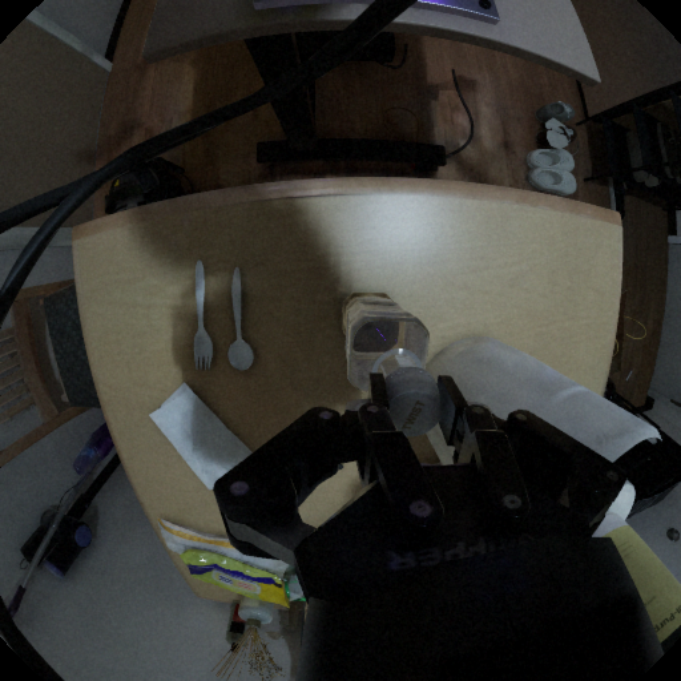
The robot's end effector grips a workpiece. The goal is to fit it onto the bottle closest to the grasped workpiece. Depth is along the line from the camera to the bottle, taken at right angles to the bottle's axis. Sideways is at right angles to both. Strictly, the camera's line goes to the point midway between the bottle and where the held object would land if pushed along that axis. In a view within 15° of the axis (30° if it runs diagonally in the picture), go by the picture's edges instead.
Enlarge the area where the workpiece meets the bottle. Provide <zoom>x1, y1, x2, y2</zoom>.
<zoom>340, 320, 480, 460</zoom>
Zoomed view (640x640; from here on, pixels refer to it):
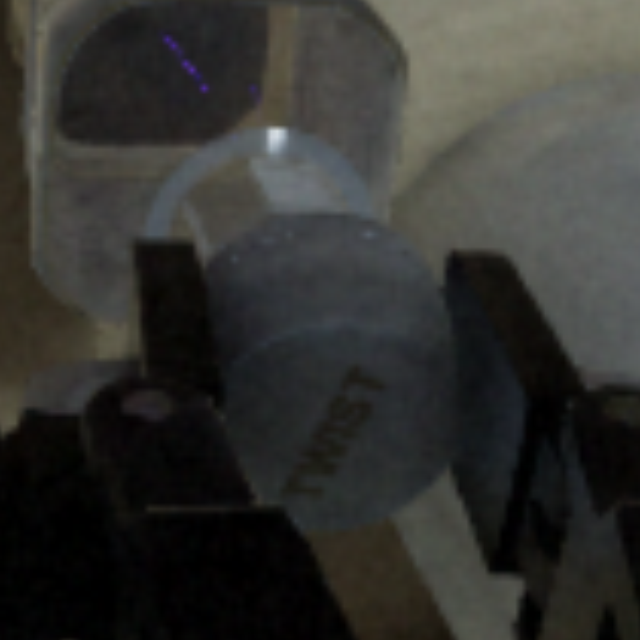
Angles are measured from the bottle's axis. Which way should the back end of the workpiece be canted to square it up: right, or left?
It should be canted right.
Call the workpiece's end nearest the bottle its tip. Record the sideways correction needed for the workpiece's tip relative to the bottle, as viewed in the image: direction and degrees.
Left, 9°
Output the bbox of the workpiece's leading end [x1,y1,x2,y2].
[180, 212, 442, 429]
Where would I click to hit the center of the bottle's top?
(289, 301)
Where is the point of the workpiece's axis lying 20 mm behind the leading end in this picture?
(333, 429)
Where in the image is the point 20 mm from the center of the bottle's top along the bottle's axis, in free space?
(325, 372)
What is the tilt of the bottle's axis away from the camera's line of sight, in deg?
27 degrees
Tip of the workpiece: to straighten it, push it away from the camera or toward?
Away
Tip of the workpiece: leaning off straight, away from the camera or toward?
Toward
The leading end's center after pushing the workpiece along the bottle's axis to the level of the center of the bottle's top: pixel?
(301, 305)
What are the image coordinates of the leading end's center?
(312, 326)
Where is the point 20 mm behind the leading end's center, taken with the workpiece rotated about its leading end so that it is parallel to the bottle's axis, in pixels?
(351, 402)
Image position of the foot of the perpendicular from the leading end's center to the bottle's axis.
(300, 322)
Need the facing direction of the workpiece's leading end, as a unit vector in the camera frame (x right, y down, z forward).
[0.07, -0.42, 0.91]
